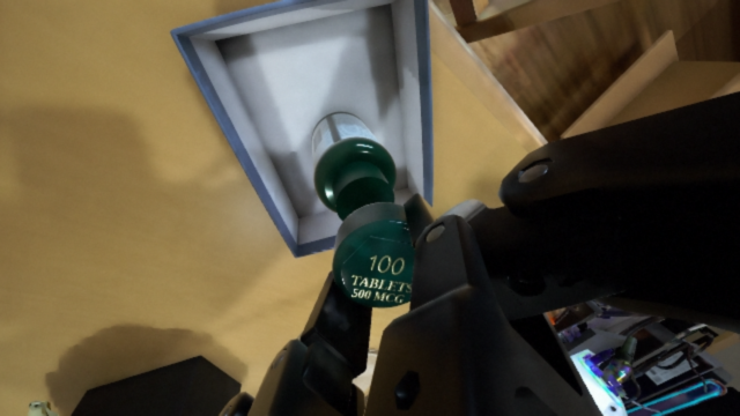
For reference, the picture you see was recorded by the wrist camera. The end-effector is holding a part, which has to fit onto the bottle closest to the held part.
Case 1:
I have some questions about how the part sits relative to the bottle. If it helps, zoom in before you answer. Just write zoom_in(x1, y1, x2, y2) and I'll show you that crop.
zoom_in(280, 150, 440, 310)
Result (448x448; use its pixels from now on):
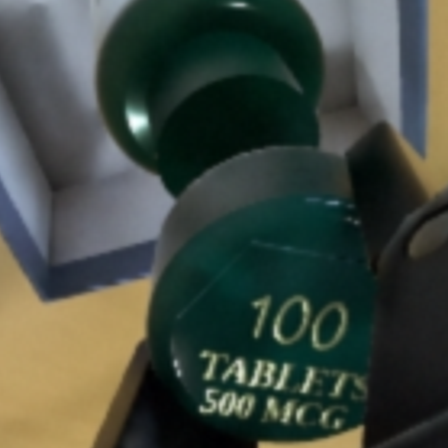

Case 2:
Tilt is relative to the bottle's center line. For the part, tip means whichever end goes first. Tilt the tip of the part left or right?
Left

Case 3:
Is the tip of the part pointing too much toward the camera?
No

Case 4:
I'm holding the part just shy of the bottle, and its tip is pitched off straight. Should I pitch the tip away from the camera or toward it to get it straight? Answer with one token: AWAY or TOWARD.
TOWARD

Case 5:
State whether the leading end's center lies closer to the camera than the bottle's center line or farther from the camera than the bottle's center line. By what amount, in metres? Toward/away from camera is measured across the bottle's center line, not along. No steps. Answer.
farther, 0.004 m

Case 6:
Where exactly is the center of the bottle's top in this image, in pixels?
[240, 151]

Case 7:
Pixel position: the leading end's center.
[283, 262]

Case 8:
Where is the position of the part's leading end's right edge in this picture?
[405, 220]

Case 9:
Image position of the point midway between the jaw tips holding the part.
[300, 283]

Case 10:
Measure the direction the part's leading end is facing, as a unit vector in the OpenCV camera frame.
[-0.08, -0.41, 0.91]

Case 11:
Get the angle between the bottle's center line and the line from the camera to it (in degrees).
35°

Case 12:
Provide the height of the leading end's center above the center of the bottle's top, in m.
0.026 m

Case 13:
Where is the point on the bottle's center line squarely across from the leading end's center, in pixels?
[276, 244]

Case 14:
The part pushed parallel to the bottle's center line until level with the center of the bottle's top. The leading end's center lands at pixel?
[246, 168]
